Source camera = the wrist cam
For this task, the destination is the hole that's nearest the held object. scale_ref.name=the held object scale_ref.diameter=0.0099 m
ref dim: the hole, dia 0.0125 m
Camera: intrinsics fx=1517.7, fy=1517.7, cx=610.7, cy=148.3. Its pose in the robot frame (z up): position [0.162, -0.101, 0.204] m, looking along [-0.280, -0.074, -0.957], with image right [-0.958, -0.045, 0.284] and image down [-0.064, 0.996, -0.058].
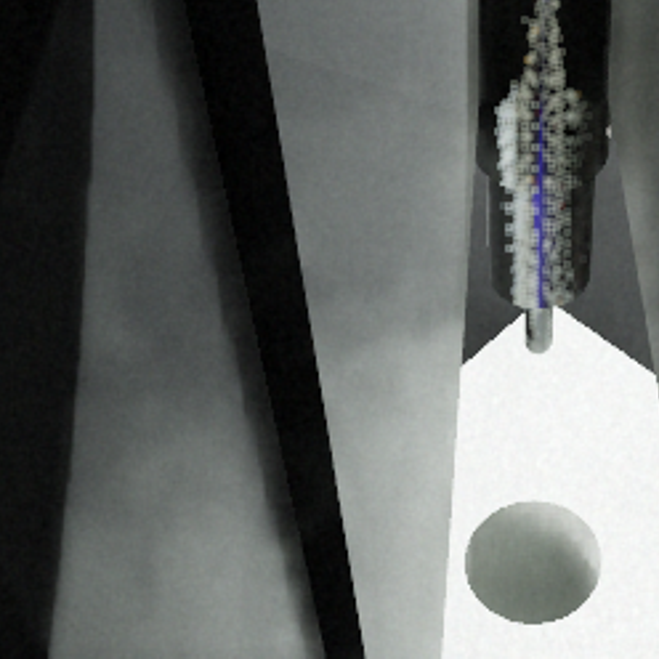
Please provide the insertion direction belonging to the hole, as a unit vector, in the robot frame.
[-0.19, 0.65, -0.73]
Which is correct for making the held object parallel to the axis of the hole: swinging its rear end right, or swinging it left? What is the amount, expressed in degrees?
0°
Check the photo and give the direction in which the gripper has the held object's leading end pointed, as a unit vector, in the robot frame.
[-0.19, 0.70, -0.69]
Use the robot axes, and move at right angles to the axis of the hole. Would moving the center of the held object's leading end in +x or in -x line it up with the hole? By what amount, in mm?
0.6 mm +x
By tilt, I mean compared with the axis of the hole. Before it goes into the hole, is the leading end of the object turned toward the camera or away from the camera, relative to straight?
toward
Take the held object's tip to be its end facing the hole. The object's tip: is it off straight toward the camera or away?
Toward, by 4°.
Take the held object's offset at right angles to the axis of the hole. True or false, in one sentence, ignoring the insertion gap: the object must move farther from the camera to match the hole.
False, it must not move farther from the camera.
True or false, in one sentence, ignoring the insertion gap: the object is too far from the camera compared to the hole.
True, it is too far from the camera.
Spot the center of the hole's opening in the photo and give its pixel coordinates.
(533, 560)
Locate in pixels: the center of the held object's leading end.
(538, 350)
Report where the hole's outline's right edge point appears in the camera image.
(602, 561)
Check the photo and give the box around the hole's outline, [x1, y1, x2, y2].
[464, 500, 602, 624]
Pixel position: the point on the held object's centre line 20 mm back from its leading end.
(541, 168)
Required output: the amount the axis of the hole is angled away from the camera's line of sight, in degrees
30
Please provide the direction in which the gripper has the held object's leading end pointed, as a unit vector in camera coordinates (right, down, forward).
[-0.05, 0.75, 0.66]
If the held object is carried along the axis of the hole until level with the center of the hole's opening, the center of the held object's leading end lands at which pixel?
(533, 508)
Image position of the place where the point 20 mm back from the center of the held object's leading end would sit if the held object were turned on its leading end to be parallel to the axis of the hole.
(543, 181)
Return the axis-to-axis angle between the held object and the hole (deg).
4
